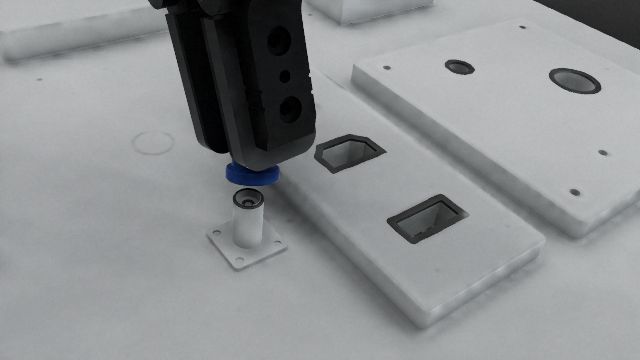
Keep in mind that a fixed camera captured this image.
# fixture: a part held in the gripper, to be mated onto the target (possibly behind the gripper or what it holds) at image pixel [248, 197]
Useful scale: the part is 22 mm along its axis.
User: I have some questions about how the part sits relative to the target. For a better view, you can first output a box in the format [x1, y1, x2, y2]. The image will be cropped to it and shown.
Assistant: [200, 130, 300, 230]
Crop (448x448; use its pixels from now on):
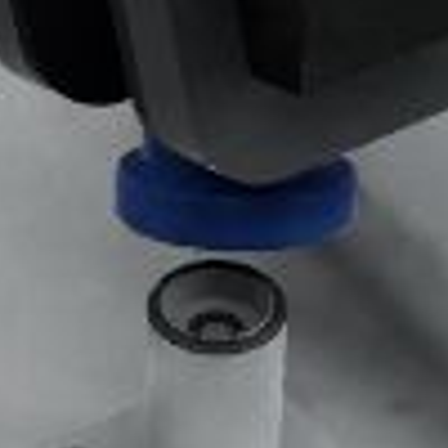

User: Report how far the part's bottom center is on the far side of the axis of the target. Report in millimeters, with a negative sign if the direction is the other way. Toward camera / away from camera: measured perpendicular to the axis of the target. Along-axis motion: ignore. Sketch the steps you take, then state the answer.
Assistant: Bottom at (235, 218), target at (217, 301)
Gap along the axis ≈ 4.1 mm
Pushed straight on, it lands at (233, 270)
Its miss has a component of 32.0 px to the far side
Scale that way ≈ 10.82 px/mm
Offset = 32.0 / 10.82 = 3.0 mm
Answer: 3.0

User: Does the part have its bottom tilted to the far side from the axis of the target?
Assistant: no

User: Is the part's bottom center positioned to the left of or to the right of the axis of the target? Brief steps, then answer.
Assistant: Bottom at (235, 218), target at (217, 301)
Gap along the axis ≈ 4.1 mm
Pushed straight on, it lands at (233, 270)
Its miss has a component of 15.1 px right
Scale that way ≈ 16.69 px/mm
Offset = 15.1 / 16.69 = 0.9 mm
Answer: right
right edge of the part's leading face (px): (357, 221)
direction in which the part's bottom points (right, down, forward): [-0.05, 0.96, 0.28]
